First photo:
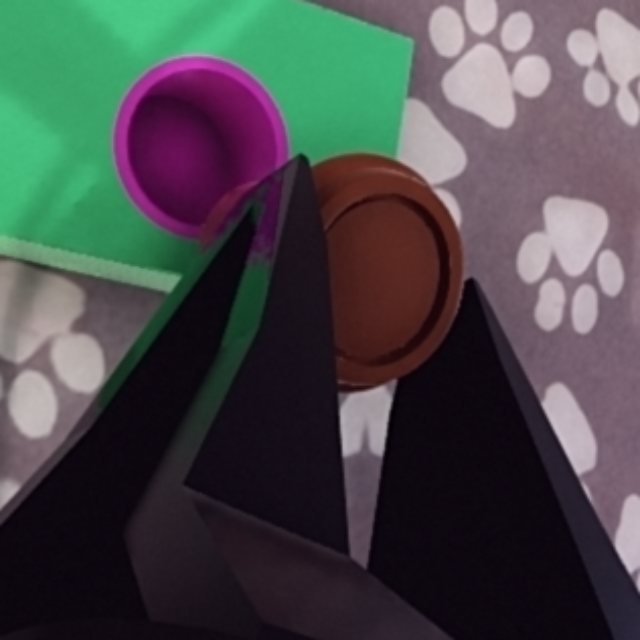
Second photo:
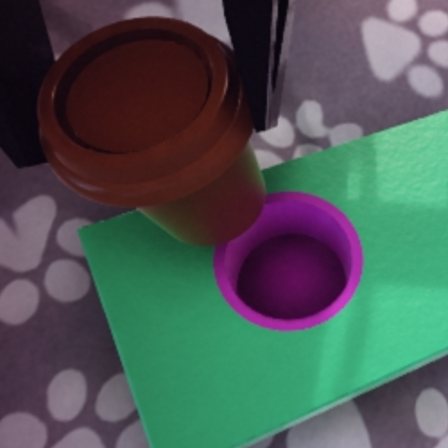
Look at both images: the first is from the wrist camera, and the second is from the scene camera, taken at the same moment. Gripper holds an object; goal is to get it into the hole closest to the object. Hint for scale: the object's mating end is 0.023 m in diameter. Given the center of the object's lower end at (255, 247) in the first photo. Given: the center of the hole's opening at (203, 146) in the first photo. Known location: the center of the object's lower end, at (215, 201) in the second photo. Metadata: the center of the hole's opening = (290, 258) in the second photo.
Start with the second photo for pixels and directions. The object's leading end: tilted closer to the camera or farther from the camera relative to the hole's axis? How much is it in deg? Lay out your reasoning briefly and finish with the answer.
Leading end at (215, 201)
30 mm back along its center line: (141, 97)
If it were straight, that would be at (181, 117)
The difference has a component of 29.1 px farther from the camera
At about 6.3 px/mm, that's 29.1 / 6.3 = 4.6 mm
Its back end leans asin(4.6 / 30) = 9° that way, so its leading end points closer to the camera
Final answer: closer, 9 degrees
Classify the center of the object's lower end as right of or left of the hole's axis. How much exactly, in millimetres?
left, 10.7 mm
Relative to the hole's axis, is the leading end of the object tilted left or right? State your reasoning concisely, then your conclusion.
Leading end at (215, 201)
30 mm back along its center line: (141, 97)
If it were straight, that would be at (181, 117)
The difference has a component of 36.0 px left
At about 7.64 px/mm, that's 36.0 / 7.64 = 4.7 mm
Its back end leans asin(4.7 / 30) = 9° that way, so its leading end points right
Final answer: right
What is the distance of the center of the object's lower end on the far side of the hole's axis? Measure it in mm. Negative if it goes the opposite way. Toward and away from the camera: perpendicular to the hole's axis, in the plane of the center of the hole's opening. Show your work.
The second photo: leading end at (215, 201), hole at (290, 258)
The first photo: leading end at (255, 247), hole at (203, 146)
Let g be the gap along the axis, d the offset away from the second photo's camera, and s the offset to the right in the second photo
s ≈ -10.7 mm
In the second photo it looks 12.0 mm out along the axis: 0.3 g + 0.94 d + 0.15 s = 12.0
In the first photo it looks 0.5 mm out along the axis: 0.38 g - 0.65 d - 0.65 s = 0.5
Solving: g = 5.0 mm, d = 12.9 mm
Final answer: 12.9
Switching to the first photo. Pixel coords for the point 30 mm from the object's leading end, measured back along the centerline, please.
(373, 278)
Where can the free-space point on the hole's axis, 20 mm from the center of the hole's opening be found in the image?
(255, 122)
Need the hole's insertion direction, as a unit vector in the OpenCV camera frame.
[-0.46, 0.14, 0.88]
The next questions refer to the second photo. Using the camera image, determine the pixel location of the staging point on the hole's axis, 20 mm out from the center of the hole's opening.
(286, 221)
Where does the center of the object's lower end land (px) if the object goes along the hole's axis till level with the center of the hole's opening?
(219, 211)
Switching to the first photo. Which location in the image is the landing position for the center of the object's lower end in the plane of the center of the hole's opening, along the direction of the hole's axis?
(242, 249)
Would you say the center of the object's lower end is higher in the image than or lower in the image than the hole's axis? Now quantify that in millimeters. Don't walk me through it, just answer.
lower, 16.8 mm
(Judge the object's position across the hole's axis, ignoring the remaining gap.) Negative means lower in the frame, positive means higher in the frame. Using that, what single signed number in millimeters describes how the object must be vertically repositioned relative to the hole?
+16.8 mm
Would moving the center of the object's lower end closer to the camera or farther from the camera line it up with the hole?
closer
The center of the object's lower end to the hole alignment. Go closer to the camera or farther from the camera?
closer
